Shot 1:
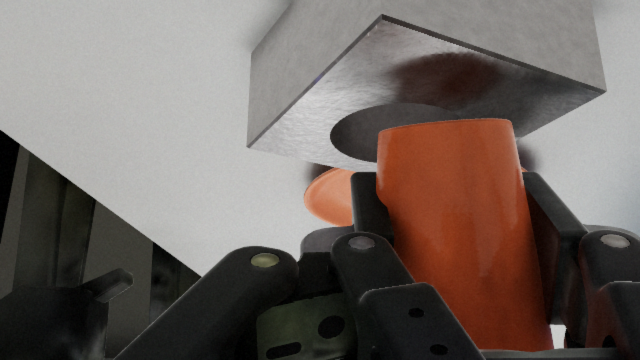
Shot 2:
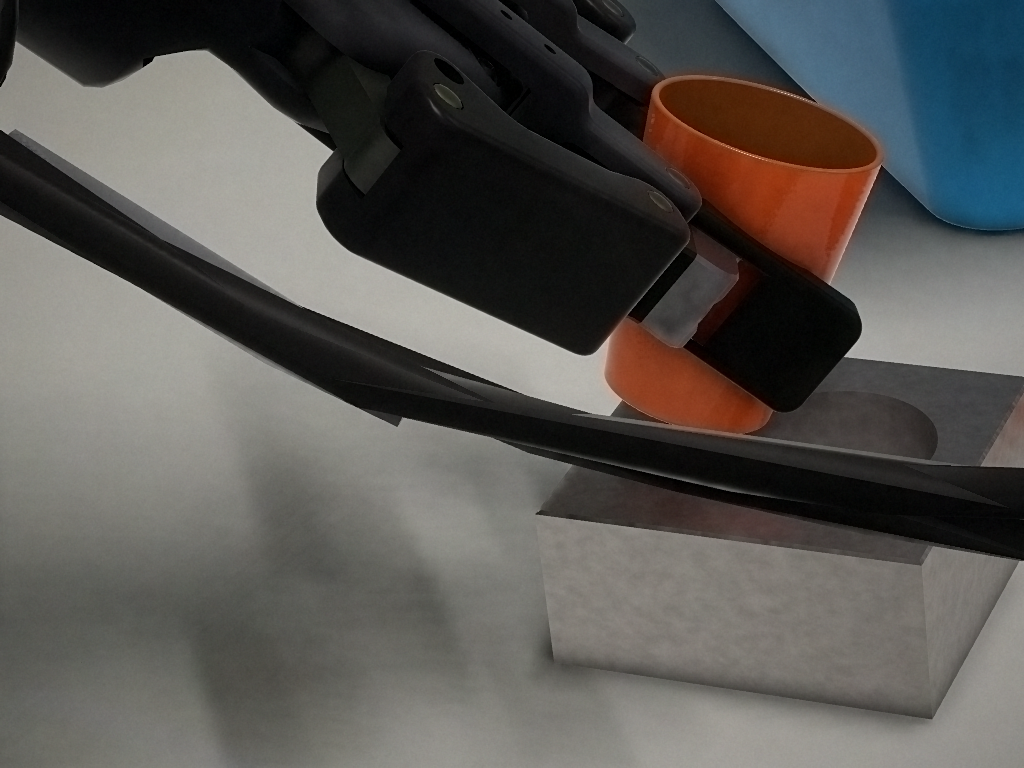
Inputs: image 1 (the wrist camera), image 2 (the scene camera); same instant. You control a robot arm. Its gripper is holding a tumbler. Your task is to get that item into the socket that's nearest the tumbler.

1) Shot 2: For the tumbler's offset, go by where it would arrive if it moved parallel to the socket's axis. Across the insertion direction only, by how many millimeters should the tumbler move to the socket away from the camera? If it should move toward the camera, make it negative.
-5.4 mm
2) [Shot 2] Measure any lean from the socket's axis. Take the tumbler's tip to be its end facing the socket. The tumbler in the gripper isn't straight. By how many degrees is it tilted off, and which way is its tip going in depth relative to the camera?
7°, tip toward the camera
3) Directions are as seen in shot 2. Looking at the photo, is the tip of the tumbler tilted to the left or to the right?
To the left.
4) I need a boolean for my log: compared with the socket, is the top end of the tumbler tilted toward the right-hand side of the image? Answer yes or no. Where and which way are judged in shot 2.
yes
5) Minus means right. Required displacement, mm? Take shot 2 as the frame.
-24.8 mm
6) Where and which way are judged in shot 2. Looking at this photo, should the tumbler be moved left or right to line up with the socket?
It should be moved right.
